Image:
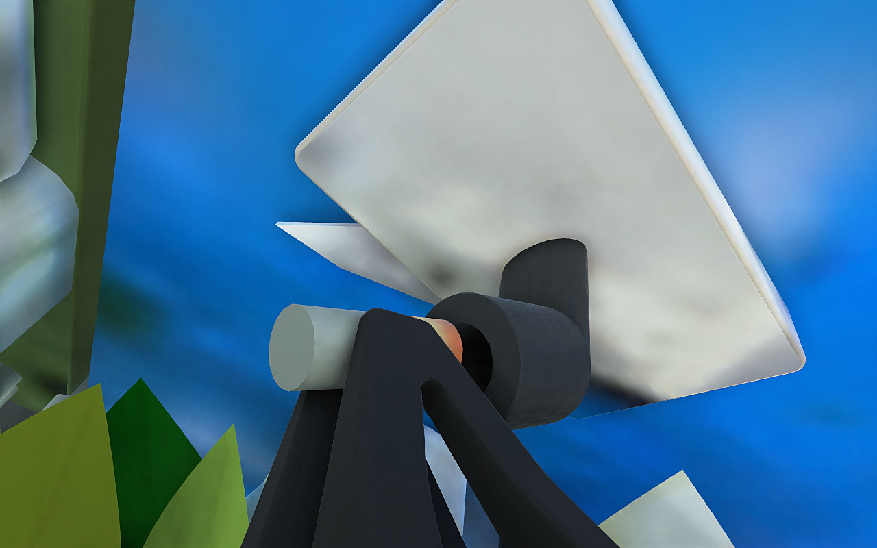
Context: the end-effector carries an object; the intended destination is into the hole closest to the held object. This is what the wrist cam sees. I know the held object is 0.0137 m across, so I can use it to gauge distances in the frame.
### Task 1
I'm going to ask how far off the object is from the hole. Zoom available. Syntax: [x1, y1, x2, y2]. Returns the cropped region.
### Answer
[210, 130, 550, 470]
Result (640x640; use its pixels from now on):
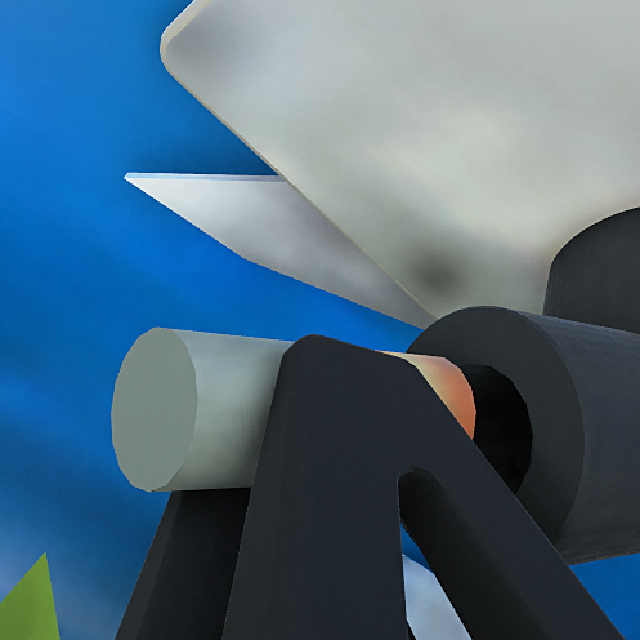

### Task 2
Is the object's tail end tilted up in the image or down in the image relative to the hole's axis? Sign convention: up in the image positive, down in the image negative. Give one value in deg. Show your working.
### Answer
Leading end at (429, 415)
30 mm back along its center line: (206, 409)
If it were straight, that would be at (206, 407)
The difference has a component of 2.1 px down in the image
At about 11.23 px/mm, that's 2.1 / 11.23 = 0.2 mm
Its tail end leans asin(0.2 / 30) = 0° that way
=> 0

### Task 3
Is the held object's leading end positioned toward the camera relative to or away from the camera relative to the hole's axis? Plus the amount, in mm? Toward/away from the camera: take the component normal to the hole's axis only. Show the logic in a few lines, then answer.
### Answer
Leading end at (429, 415), hole at (471, 438)
Gap along the axis ≈ 12.1 mm
Pushed straight in, it lands at (493, 418)
Its miss has a component of 21.7 px toward the camera
Scale that way ≈ 6.15 px/mm
Offset = 21.7 / 6.15 = 3.5 mm
=> 3.5 mm toward

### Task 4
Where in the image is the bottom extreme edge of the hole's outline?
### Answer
(470, 515)

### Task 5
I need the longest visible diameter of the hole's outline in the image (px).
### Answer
150

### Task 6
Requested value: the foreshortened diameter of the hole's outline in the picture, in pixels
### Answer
113

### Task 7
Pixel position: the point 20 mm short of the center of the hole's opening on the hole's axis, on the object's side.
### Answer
(357, 437)

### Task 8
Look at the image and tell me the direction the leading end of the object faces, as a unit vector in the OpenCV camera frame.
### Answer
[0.67, 0.14, 0.73]

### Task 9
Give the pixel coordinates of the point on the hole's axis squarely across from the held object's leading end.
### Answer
(406, 437)
